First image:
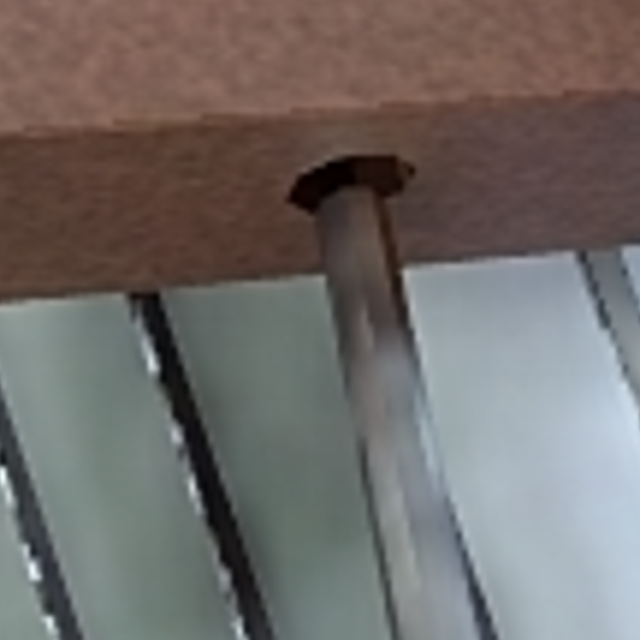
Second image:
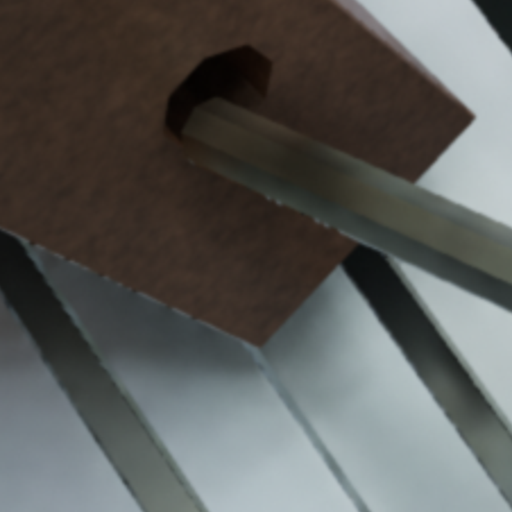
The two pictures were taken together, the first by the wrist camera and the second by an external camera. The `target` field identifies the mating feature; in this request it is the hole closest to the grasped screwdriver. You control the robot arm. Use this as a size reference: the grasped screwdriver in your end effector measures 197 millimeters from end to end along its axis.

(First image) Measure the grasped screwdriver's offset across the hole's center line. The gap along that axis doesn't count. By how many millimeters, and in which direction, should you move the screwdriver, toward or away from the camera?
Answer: 2.5 mm toward the camera

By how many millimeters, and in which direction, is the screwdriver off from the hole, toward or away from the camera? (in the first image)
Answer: 2.5 mm away from the camera

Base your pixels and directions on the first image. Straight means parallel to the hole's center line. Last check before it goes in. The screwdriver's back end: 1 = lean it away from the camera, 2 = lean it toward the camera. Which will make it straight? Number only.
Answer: 1
